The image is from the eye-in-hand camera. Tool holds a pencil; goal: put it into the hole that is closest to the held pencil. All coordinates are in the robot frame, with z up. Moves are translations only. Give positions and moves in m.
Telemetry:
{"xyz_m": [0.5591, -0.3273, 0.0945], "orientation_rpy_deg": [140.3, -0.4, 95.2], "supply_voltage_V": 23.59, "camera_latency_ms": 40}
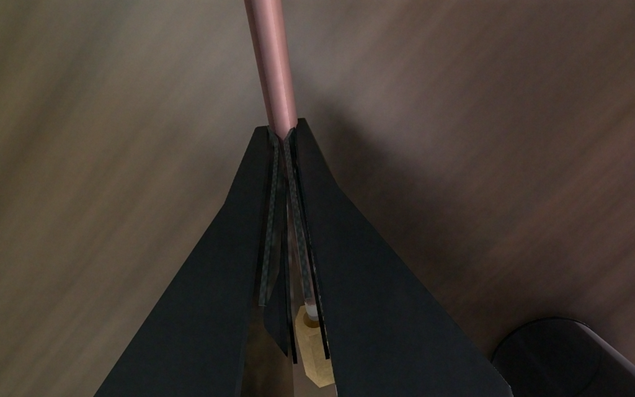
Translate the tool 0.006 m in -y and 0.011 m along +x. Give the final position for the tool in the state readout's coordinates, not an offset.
[0.5701, -0.3333, 0.0945]
